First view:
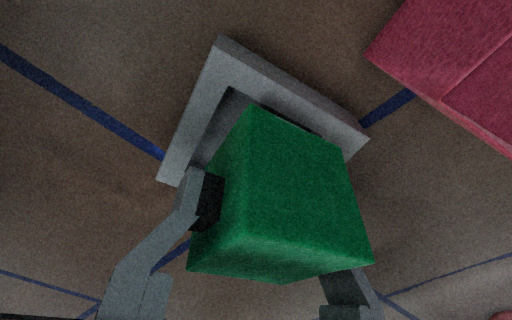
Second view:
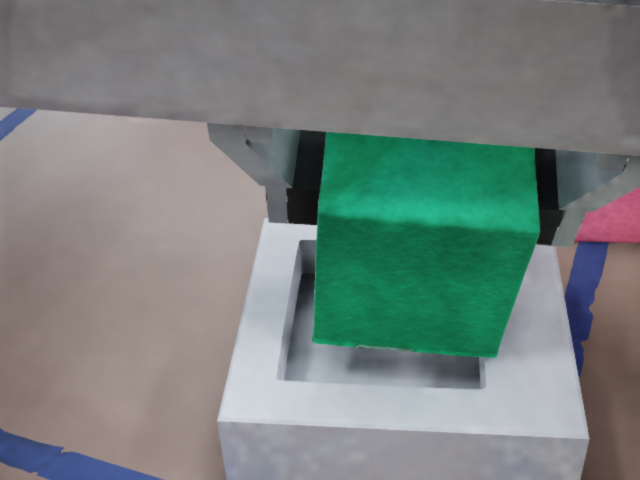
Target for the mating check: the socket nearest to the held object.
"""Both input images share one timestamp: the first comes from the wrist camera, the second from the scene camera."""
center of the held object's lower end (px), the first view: (266, 160)
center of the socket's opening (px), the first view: (249, 155)
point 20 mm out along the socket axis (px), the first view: (249, 181)
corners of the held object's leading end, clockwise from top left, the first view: (250, 101), (341, 148), (276, 196), (202, 170)
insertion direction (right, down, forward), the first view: [-0.02, -0.61, 0.79]
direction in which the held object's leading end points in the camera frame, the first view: [0.05, -0.77, 0.63]
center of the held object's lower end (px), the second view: (406, 268)
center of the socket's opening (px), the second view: (384, 307)
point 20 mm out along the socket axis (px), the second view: (384, 248)
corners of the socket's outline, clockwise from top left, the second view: (299, 239), (477, 244), (488, 390), (273, 380)
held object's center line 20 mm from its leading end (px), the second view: (412, 220)
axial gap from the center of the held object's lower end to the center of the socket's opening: 8.0 mm
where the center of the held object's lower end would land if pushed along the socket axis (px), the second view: (406, 291)
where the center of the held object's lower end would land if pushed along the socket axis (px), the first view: (265, 150)
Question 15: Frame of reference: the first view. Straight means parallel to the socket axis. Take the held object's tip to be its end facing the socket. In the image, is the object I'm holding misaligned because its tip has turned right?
Yes
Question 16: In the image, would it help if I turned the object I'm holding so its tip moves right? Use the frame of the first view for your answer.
No
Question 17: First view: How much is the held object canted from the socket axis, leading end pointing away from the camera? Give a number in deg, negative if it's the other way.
-13
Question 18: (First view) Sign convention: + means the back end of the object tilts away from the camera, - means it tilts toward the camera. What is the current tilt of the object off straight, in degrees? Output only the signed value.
+13
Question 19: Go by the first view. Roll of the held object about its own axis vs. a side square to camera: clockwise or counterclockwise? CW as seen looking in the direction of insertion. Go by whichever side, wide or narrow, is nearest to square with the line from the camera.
clockwise
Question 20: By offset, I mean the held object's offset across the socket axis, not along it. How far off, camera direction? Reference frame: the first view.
2.6 mm too close to the camera.
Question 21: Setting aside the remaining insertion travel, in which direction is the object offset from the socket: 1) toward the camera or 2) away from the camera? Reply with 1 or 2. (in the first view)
1
